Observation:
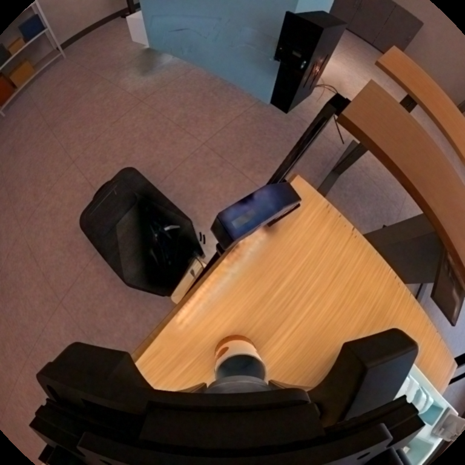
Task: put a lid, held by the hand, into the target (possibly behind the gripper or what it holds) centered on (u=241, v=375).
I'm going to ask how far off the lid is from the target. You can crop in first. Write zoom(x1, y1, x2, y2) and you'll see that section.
zoom(160, 325, 300, 465)
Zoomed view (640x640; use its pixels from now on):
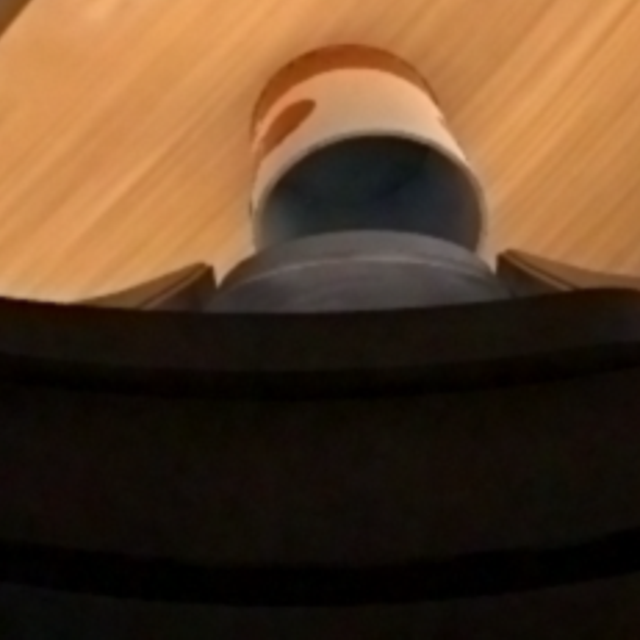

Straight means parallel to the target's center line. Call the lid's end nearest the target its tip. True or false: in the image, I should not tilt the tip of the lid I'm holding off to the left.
False

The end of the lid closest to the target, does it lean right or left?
It leans right.

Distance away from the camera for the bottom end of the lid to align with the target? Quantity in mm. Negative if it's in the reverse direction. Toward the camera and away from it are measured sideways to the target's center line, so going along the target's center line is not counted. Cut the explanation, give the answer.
9

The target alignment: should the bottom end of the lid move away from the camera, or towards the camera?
Away

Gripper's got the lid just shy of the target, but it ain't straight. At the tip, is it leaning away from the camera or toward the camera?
Toward

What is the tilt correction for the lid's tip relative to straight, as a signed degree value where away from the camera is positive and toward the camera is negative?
+26°

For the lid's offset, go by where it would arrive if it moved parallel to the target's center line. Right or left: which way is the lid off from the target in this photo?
It's off to the left.
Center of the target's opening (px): [371, 231]
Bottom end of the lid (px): [357, 304]
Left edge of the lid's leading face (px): [217, 313]
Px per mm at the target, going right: 5.4
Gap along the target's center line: 41 mm
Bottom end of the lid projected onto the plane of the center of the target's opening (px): [336, 195]
